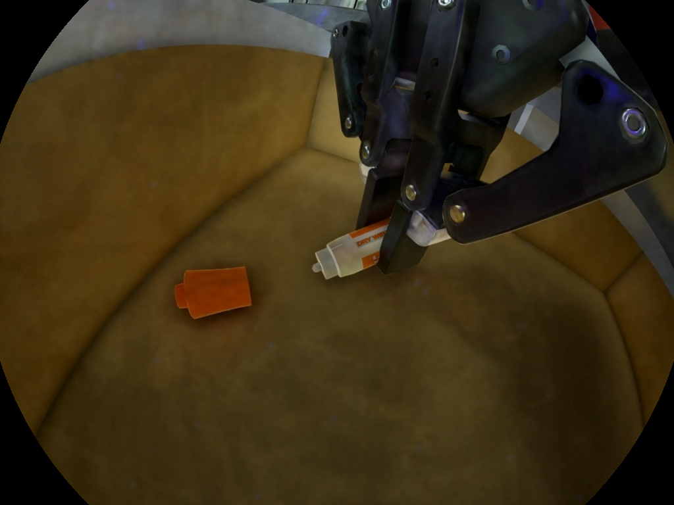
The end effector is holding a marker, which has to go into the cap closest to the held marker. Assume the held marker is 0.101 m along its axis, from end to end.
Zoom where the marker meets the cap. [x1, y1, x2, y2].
[200, 150, 410, 360]
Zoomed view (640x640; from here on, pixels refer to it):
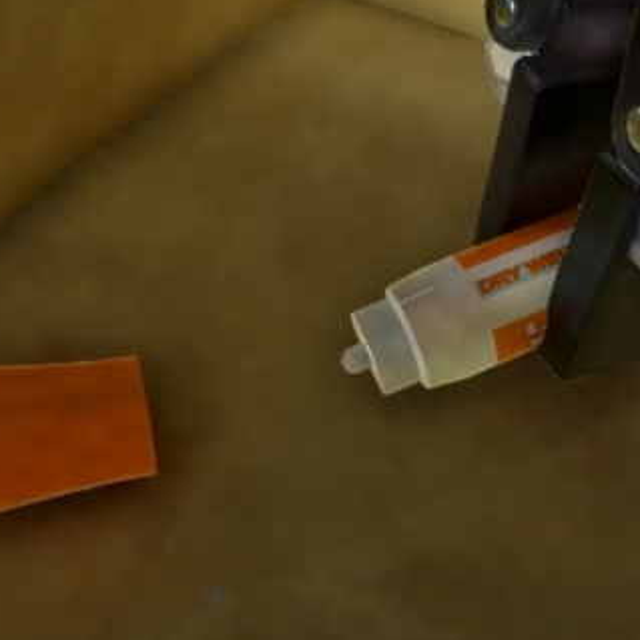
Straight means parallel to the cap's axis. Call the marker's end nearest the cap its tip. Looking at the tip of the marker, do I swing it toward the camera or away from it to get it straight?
Toward
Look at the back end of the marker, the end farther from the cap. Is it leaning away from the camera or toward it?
Toward it
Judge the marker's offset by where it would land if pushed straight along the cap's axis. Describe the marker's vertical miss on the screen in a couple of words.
Too far up
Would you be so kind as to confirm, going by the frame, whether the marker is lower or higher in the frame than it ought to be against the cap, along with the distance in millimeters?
Higher, 2.4 mm
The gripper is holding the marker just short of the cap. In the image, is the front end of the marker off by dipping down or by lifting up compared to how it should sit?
down
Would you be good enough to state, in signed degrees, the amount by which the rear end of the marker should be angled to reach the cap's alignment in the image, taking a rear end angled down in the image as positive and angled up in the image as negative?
+12.7°
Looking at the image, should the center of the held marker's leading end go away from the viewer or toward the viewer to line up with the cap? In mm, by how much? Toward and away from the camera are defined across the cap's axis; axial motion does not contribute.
Hard to tell from this view: somewhere between 5.0 mm toward and 11.0 mm away. A closer look or another angle would help.
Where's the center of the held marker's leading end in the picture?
[342, 364]
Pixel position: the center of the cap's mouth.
[144, 415]
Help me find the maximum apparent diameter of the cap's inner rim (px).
108 px
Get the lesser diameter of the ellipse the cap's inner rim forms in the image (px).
7 px
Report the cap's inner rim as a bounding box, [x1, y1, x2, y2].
[135, 362, 155, 468]
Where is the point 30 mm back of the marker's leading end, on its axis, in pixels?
[531, 287]
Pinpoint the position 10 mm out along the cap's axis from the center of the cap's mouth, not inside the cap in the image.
[218, 403]
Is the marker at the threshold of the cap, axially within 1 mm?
No
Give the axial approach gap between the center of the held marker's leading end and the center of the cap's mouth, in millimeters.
28.5 mm
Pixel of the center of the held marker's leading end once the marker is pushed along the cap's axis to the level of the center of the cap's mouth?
[141, 397]
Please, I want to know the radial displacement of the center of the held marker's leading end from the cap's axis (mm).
2.7 mm
